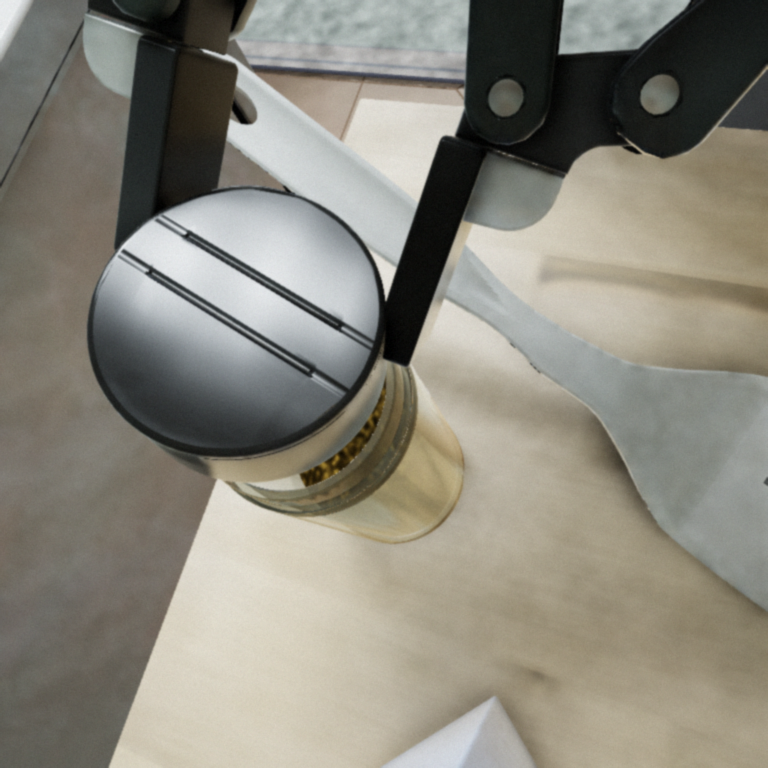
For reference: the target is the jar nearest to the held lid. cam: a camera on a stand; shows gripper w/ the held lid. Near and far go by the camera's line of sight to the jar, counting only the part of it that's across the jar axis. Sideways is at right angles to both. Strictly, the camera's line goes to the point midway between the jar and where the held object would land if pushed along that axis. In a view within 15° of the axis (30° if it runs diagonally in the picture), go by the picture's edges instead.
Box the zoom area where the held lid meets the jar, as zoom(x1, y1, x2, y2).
zoom(0, 130, 470, 600)
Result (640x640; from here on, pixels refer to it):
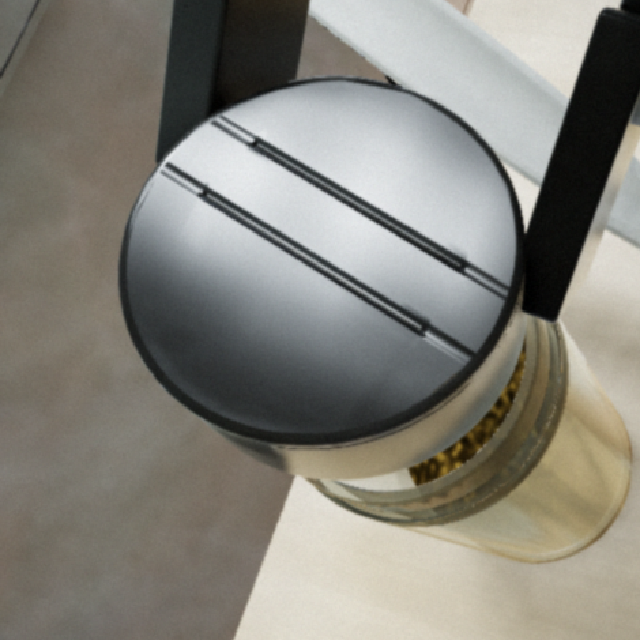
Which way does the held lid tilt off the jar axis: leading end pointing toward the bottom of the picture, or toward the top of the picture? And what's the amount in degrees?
Down, 10°
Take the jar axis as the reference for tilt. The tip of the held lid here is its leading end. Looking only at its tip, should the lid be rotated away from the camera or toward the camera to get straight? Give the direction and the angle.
Toward the camera, 10°
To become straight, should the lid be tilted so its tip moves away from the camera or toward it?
It should be tilted so its tip moves toward the camera.
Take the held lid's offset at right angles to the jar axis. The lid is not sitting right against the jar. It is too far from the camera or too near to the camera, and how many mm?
Too far from the camera, by 5.4 mm.
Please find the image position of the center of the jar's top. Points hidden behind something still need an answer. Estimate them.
[392, 353]
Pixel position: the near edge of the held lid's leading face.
[483, 417]
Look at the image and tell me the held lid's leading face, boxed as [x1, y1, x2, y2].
[176, 156, 526, 479]
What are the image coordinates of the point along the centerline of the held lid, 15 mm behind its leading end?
[330, 261]
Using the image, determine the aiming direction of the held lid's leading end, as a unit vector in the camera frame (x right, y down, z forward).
[0.00, 0.34, 0.94]
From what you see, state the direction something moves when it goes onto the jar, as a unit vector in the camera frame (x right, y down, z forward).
[0.25, 0.31, 0.92]
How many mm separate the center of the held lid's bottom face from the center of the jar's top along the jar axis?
7.6 mm
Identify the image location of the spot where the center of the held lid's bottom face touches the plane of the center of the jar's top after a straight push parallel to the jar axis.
[374, 325]
